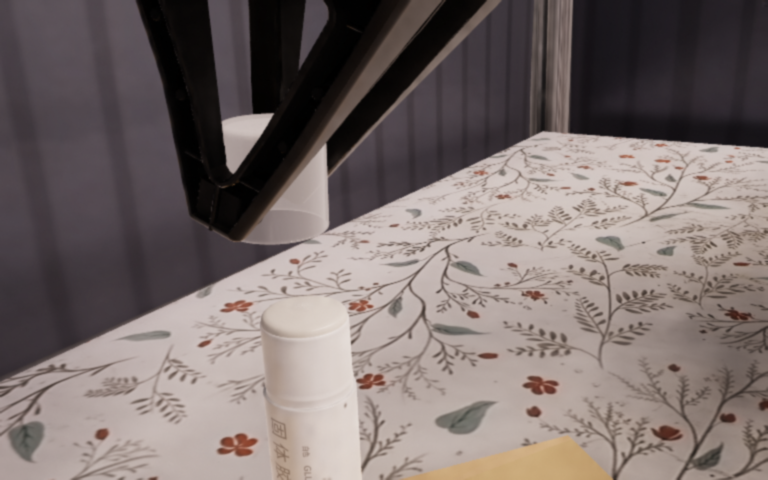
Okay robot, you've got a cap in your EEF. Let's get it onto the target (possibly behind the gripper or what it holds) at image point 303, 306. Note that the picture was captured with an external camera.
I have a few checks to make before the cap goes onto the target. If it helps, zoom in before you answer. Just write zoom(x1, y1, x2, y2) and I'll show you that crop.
zoom(200, 130, 390, 320)
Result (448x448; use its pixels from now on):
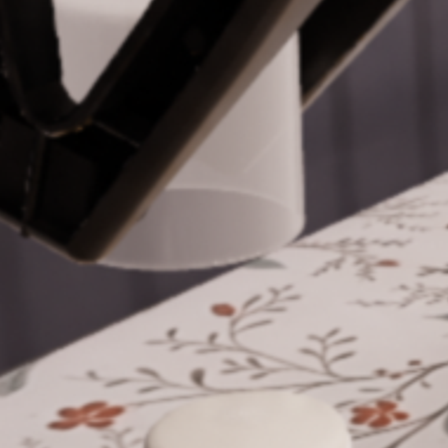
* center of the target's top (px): (243, 415)
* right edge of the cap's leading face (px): (304, 220)
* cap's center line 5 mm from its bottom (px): (176, 179)
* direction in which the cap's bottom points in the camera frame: [-0.01, 0.94, 0.35]
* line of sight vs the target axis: 66.2°
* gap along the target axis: 23.8 mm
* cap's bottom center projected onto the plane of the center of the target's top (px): (198, 434)
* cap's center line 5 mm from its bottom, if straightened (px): (174, 179)
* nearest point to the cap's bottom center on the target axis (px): (227, 210)
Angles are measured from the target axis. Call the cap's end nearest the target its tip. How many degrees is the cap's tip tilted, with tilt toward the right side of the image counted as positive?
-2.6°
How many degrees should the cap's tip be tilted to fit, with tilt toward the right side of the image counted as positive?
2.6°
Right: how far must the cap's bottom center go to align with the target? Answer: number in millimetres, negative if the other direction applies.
5.1
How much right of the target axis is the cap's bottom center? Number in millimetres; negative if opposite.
-5.1
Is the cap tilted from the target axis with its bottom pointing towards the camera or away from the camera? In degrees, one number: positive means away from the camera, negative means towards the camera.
2.1
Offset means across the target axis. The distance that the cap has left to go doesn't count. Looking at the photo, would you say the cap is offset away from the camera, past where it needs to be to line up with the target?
No
